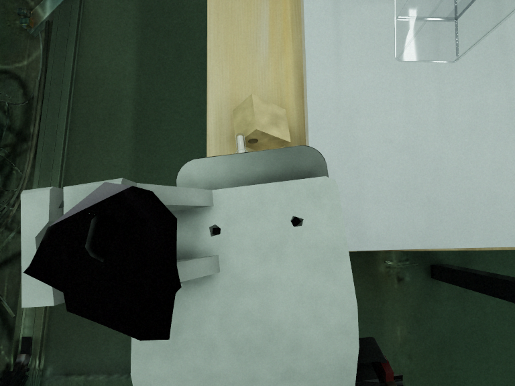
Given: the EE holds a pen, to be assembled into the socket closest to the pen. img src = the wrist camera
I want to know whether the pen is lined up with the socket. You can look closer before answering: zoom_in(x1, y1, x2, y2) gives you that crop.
zoom_in(190, 100, 290, 200)
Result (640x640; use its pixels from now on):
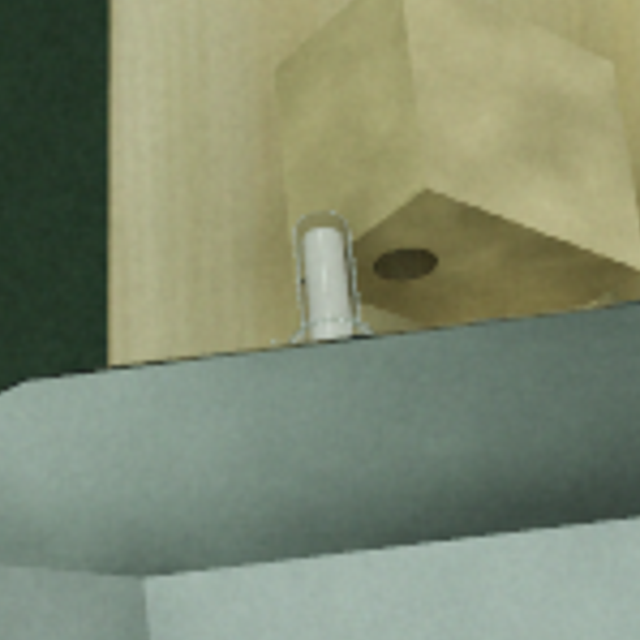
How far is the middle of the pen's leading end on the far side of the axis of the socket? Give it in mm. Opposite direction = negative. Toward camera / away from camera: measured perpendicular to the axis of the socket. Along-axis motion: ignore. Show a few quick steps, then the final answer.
Leading end at [320, 224], socket at [405, 264]
Gap along the axis ≈ 0.3 mm
Pushed straight in, it lands at [320, 222]
Its miss has a component of 51.3 px closer to the camera
Scale that way ≈ 4.22 px/mm
Offset = 51.3 / 4.22 = 12.2 mm
Final answer: -12.2
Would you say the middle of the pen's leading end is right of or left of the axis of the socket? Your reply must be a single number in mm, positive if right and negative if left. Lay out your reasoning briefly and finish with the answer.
Leading end at [320, 224], socket at [405, 264]
Gap along the axis ≈ 0.3 mm
Pushed straight in, it lands at [320, 222]
Its miss has a component of 79.7 px left
Scale that way ≈ 8.11 px/mm
Offset = 79.7 / 8.11 = 9.8 mm
Final answer: -9.8
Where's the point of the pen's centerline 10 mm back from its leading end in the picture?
[328, 294]
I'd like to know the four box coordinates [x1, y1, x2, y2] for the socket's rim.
[373, 247, 437, 281]
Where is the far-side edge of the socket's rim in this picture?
[406, 281]
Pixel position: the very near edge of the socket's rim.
[404, 247]
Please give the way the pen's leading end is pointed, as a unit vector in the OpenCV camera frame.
[-0.11, -0.90, 0.41]
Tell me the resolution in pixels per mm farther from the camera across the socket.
4.0
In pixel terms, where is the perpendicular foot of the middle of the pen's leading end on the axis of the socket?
[405, 266]
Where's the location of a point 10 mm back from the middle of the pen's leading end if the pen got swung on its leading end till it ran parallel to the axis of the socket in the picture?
[328, 297]
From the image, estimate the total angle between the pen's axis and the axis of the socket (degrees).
4°
